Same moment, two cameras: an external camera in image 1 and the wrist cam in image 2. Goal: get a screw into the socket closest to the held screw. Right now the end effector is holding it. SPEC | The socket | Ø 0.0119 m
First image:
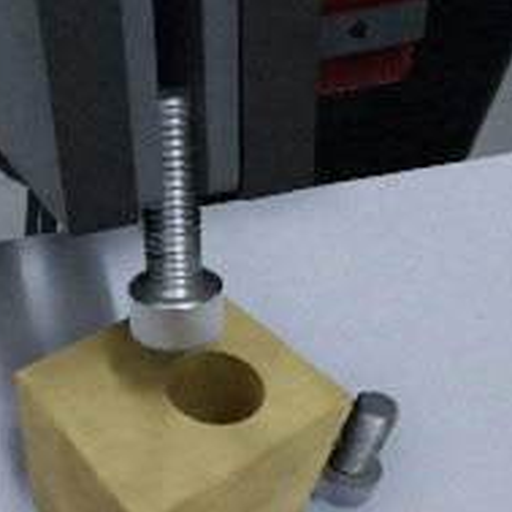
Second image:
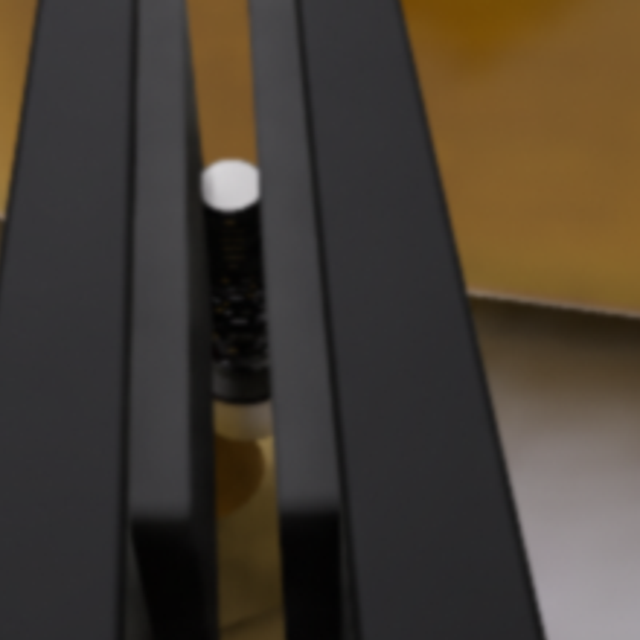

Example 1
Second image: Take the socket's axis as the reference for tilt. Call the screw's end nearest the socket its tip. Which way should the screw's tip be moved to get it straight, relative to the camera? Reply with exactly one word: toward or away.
toward

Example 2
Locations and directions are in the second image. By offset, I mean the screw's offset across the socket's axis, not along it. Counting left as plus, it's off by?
-5.0 mm

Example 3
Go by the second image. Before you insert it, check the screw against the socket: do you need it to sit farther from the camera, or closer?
Farther
